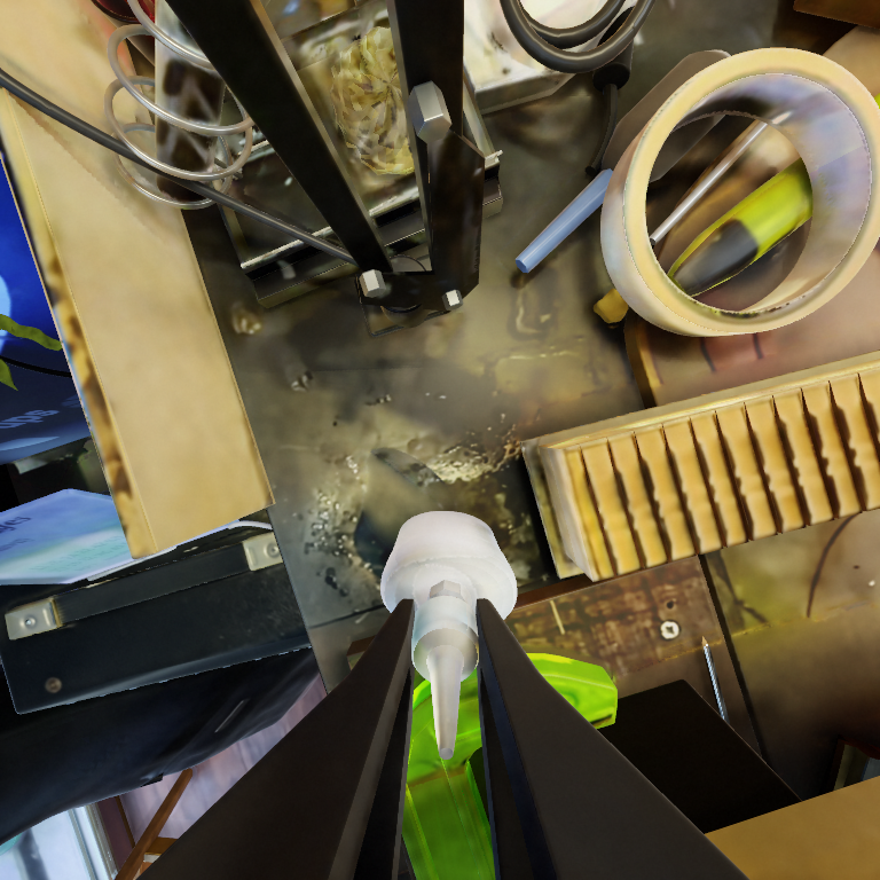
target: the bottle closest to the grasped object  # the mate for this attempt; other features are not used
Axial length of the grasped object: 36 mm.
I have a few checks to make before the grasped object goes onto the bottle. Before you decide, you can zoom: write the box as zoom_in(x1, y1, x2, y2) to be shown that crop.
zoom_in(250, 540, 550, 840)
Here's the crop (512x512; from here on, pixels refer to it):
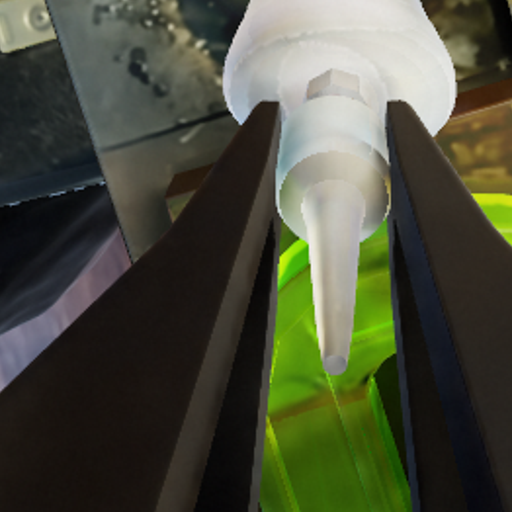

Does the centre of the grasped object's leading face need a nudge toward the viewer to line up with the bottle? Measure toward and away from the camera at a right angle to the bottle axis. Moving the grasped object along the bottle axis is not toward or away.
no

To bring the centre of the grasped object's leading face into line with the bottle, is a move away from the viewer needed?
yes

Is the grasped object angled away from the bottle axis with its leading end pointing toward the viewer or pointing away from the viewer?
toward
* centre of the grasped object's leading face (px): (333, 146)
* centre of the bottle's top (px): (336, 120)
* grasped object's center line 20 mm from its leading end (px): (334, 249)
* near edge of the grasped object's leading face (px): (333, 95)
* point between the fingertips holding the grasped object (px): (333, 134)
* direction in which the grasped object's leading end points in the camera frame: [0.01, -0.19, 0.98]
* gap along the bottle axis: 1.55 cm
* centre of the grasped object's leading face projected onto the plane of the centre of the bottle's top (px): (333, 104)
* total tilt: 10°
